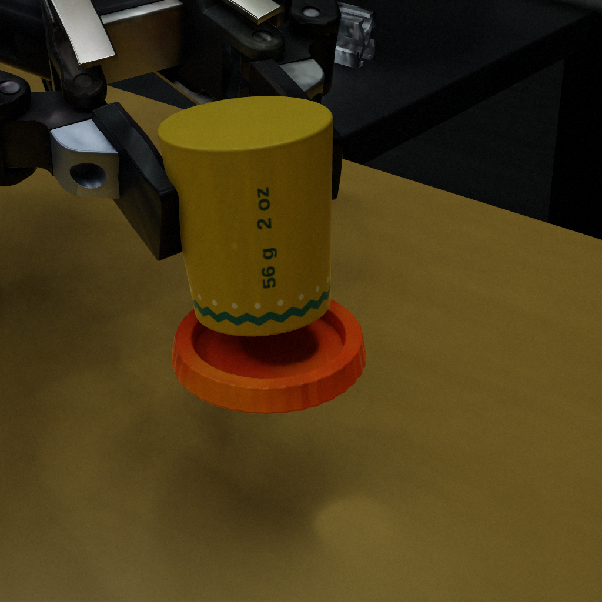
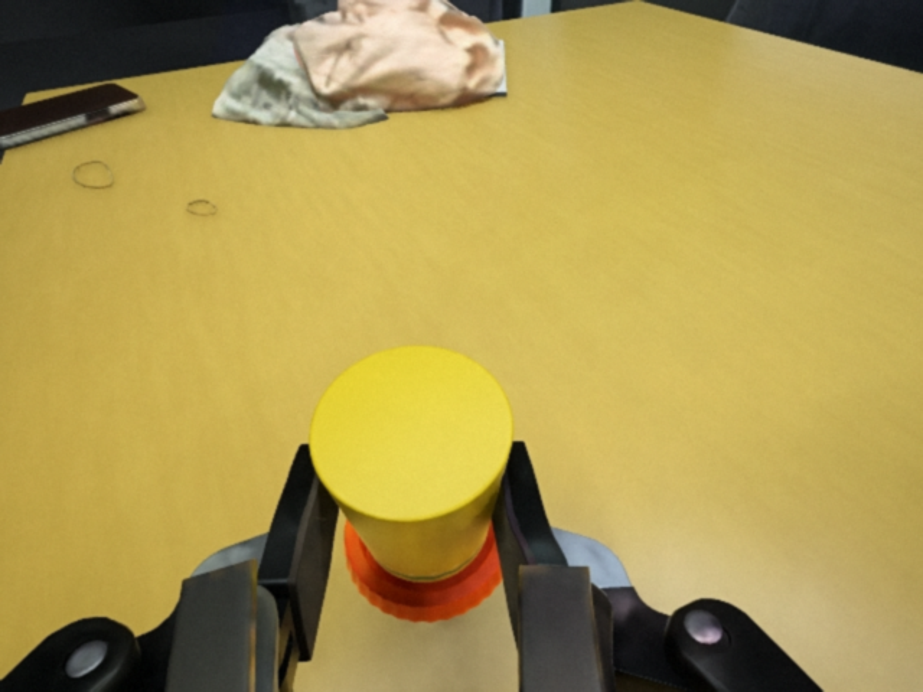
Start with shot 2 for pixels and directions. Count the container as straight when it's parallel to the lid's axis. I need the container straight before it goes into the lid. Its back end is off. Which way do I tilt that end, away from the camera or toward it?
Away from the camera.
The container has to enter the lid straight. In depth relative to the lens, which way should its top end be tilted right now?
Away from the lens
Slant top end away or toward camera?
away
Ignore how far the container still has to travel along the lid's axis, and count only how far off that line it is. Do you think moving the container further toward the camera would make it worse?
Yes
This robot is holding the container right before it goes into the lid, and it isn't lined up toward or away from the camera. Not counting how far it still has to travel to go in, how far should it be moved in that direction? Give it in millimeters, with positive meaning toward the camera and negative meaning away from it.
-2.6 mm
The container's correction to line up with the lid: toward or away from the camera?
Away
